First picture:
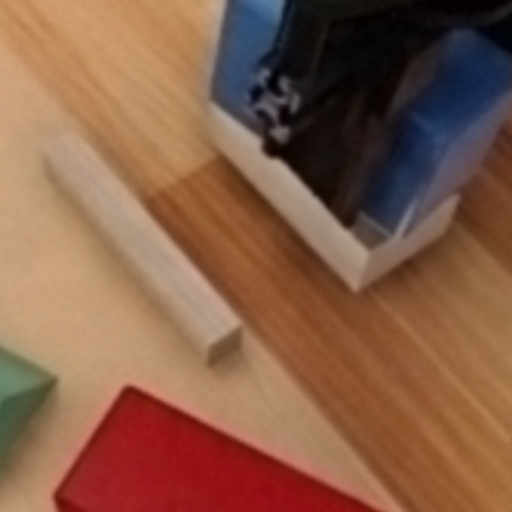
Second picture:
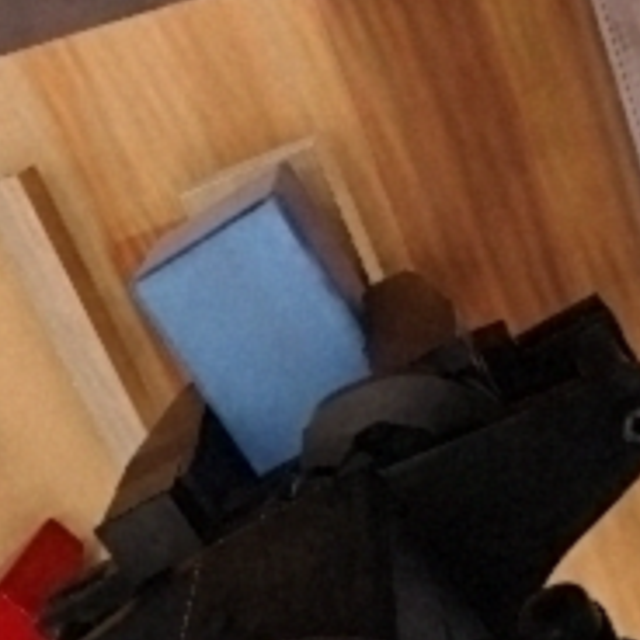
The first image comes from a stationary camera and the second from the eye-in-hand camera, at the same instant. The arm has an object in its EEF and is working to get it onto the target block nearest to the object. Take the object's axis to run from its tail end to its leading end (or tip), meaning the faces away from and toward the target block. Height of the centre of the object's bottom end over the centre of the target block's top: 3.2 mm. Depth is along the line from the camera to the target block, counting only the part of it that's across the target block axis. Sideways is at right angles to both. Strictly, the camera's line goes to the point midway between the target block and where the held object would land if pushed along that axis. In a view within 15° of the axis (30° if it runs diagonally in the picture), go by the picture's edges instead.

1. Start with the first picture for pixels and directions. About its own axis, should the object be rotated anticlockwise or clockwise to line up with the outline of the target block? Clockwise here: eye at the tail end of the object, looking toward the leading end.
clockwise
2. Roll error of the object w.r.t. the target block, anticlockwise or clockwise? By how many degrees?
9° anticlockwise
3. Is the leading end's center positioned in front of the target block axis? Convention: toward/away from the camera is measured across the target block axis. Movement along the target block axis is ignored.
yes
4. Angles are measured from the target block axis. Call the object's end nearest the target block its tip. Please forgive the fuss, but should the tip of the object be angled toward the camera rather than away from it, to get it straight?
No
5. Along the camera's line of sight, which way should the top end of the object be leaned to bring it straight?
Toward the camera
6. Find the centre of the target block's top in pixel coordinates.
(333, 138)
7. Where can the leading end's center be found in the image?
(339, 137)
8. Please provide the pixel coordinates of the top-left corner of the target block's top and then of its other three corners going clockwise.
(208, 88), (299, 30), (464, 190), (369, 255)
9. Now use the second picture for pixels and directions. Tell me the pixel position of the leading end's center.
(304, 328)
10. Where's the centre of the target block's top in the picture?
(306, 309)
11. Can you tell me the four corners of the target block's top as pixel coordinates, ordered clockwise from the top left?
(175, 195), (312, 139), (430, 417), (301, 460)
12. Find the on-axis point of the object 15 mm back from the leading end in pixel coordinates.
(298, 353)
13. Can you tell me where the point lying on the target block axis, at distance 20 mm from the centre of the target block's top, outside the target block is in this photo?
(290, 346)
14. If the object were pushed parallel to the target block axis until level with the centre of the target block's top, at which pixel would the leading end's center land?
(306, 323)
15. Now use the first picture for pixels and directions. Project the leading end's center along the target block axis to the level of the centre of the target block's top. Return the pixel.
(336, 147)
